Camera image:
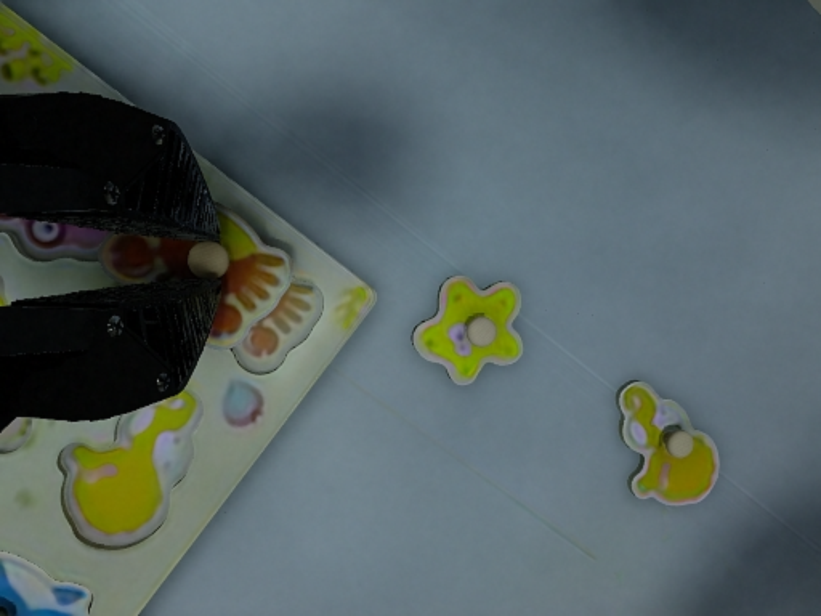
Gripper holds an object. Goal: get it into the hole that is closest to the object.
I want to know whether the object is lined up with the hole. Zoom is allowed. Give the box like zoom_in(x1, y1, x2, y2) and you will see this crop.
zoom_in(0, 60, 450, 510)
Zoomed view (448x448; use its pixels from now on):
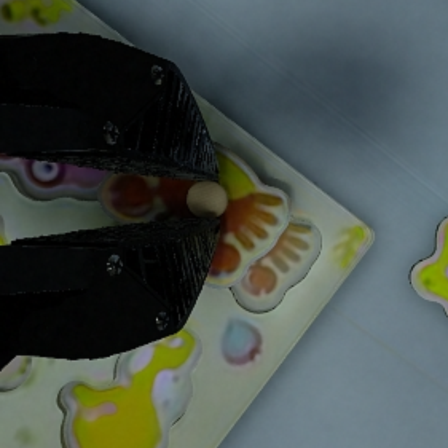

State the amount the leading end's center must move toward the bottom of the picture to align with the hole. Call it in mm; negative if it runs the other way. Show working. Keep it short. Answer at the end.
Leading end at (199, 202), hole at (239, 238)
Gap along the axis ≈ 25.5 mm
Pushed straight in, it lands at (209, 200)
Its miss has a component of 37.5 px toward the top of the picture
Scale that way ≈ 2.51 px/mm
Offset = 37.5 / 2.51 = 14.9 mm
So: 14.9

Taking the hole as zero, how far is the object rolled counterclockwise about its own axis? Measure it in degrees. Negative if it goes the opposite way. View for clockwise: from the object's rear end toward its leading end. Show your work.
Across its leading end, its midline runs from (157, 250) to (239, 155)
Matched to the hole, that would run from (158, 251) to (238, 155)
So it's rolled about 1° clockwise
So: -1

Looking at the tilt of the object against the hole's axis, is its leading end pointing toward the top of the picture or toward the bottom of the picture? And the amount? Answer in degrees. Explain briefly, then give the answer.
Leading end at (199, 202)
10 mm back along its center line: (200, 203)
If it were straight, that would be at (194, 203)
The difference has a component of 0.1 px toward the top of the picture
At about 2.97 px/mm, that's 0.1 / 2.97 = 0.0 mm
Its rear end leans asin(0.0 / 10) = 0° that way
So: 0°
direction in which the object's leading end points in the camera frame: [-0.37, -0.09, 0.93]
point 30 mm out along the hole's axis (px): (232, 245)
